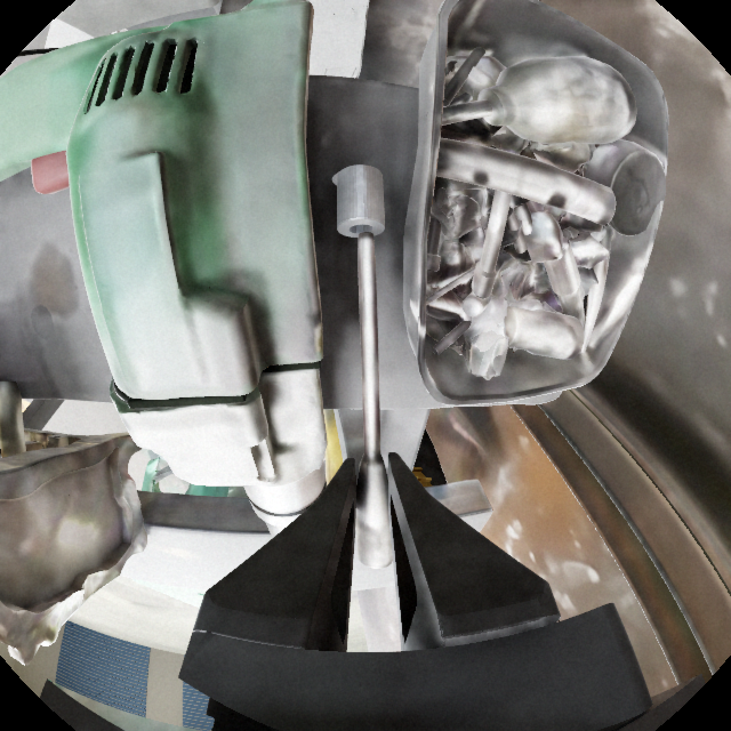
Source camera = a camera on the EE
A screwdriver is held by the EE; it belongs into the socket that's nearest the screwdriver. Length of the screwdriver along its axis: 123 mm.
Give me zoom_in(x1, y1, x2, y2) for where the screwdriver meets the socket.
zoom_in(300, 180, 430, 310)
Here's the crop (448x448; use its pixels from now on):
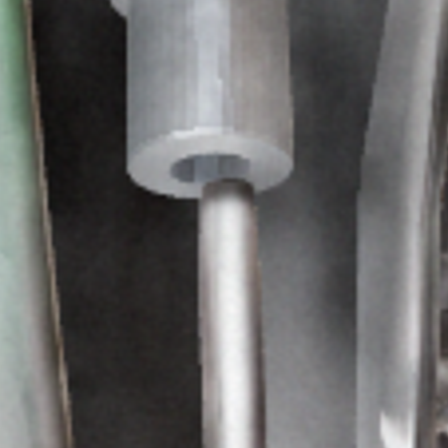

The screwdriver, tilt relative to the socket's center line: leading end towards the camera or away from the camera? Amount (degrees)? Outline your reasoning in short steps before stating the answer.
Leading end at (227, 182)
20 mm back along its center line: (233, 392)
If it were straight, that would be at (232, 388)
The difference has a component of 6.1 px away from the camera
At about 2.31 px/mm, that's 6.1 / 2.31 = 2.6 mm
Its back end leans asin(2.6 / 20) = 7° that way, so its leading end points towards the camera
Answer: Towards, 7°

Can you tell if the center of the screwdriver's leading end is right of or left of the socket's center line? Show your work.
Leading end at (227, 182), socket at (210, 168)
Gap along the axis ≈ 0.6 mm
Pushed straight in, it lands at (227, 176)
Its miss has a component of 16.6 px right
Scale that way ≈ 10.87 px/mm
Offset = 16.6 / 10.87 = 1.5 mm
Answer: Right
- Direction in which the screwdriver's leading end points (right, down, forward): [-0.03, -0.99, -0.15]
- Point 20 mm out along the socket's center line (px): (214, 377)
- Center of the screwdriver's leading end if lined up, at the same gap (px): (210, 175)
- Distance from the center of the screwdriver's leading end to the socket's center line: 2.4 mm
